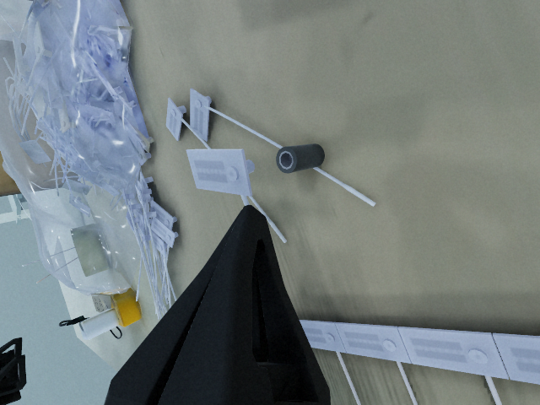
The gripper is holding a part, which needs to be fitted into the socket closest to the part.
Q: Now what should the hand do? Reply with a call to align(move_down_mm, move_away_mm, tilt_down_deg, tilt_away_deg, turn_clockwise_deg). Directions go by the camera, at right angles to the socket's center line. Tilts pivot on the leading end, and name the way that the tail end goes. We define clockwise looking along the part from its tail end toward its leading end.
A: align(0.1, 0.2, -10, 1, 0)

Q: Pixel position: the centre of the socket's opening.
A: (286, 160)

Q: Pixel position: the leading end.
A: (249, 166)

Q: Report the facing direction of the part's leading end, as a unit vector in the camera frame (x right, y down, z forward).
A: [0.61, -0.39, 0.69]

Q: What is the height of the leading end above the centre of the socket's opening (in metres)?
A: 0.0271 m

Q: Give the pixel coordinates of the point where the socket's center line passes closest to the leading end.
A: (249, 166)

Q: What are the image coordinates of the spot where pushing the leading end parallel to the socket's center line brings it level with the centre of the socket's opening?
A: (286, 160)

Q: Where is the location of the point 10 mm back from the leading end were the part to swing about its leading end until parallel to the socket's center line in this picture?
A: (233, 168)
